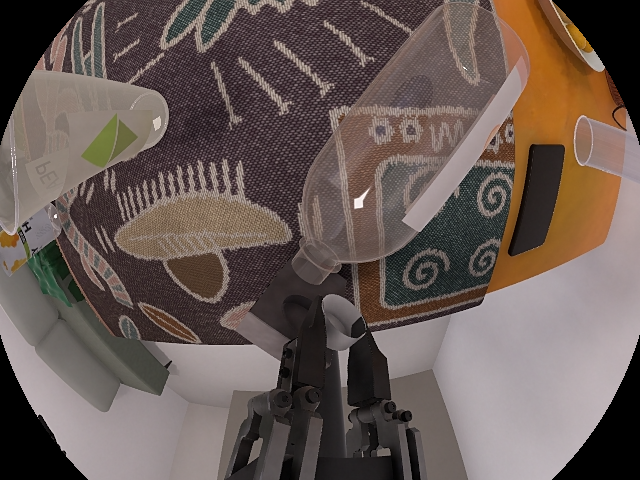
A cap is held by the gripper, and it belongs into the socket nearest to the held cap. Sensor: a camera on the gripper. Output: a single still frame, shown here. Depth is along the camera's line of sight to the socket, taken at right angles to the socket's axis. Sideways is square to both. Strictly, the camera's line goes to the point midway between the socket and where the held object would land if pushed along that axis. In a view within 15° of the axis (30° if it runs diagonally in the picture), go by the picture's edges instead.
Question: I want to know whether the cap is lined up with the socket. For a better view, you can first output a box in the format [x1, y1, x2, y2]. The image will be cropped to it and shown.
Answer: [230, 250, 390, 410]
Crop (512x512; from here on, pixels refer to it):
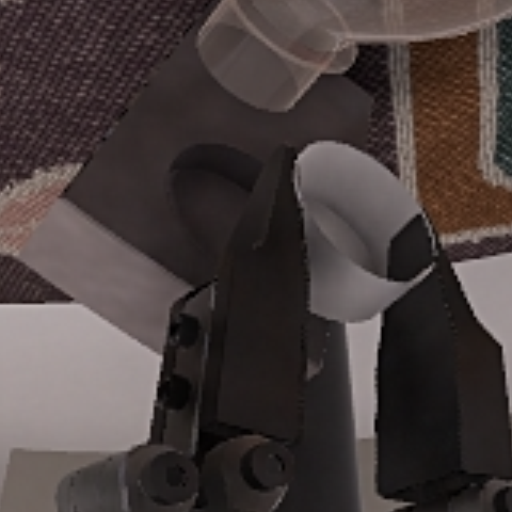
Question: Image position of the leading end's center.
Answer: [318, 255]
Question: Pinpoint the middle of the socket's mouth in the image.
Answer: [244, 210]
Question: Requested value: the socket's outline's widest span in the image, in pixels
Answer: 174 px
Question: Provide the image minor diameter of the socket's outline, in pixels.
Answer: 108 px
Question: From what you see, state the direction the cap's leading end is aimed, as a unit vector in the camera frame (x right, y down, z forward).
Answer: [-0.57, 0.73, 0.36]
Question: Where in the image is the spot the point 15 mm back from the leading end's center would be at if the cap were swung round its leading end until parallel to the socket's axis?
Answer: [367, 210]
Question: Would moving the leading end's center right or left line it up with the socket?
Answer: left
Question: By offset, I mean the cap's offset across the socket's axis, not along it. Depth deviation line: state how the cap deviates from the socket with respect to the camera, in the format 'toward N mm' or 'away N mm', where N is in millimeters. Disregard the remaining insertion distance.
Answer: toward 2 mm
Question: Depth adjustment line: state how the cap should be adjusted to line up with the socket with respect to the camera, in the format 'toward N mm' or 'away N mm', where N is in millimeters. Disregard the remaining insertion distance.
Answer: away 2 mm
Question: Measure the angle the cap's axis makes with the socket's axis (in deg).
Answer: 1 deg
